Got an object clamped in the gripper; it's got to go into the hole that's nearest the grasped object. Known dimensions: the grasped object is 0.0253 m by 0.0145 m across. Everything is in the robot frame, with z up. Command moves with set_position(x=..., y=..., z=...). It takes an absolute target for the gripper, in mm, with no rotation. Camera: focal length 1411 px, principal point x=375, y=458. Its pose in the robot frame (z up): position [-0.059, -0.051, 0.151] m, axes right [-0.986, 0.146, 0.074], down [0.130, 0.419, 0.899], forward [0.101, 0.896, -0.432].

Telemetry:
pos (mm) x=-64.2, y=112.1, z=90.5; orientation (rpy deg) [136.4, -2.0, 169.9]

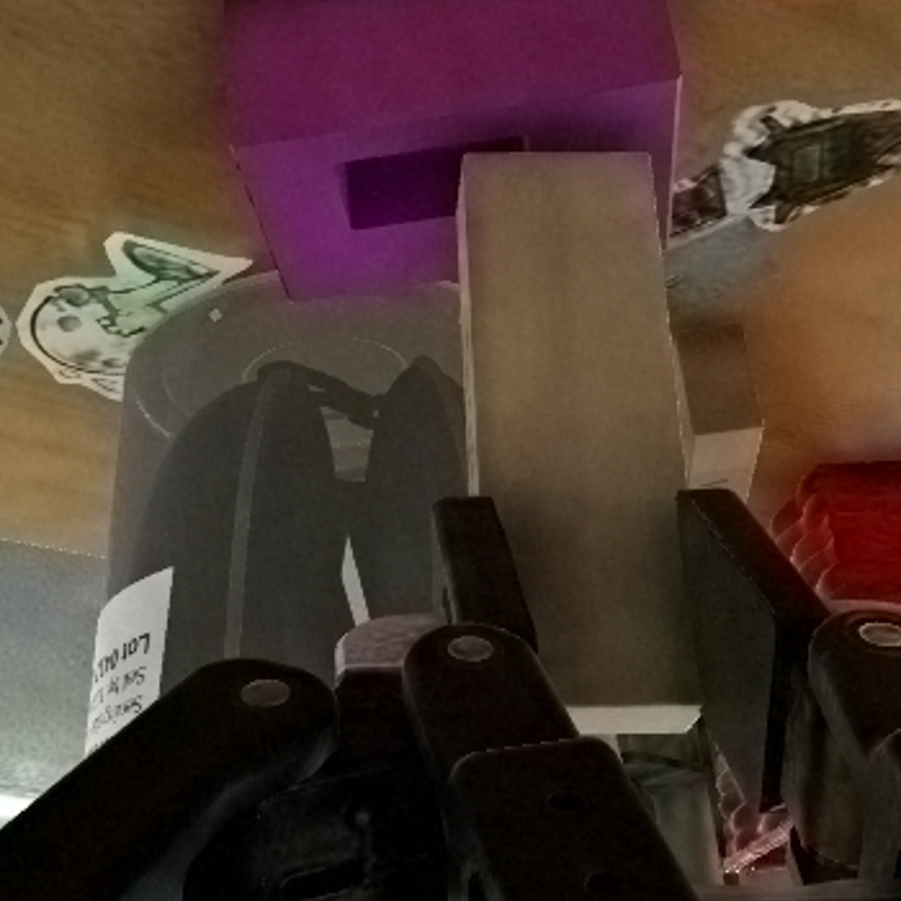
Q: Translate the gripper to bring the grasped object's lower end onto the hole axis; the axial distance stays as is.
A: set_position(x=-48.3, y=115.0, z=90.5)
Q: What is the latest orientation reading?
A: [136.4, -2.0, 169.9]
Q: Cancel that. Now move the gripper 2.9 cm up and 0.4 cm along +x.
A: set_position(x=-60.2, y=112.1, z=119.5)
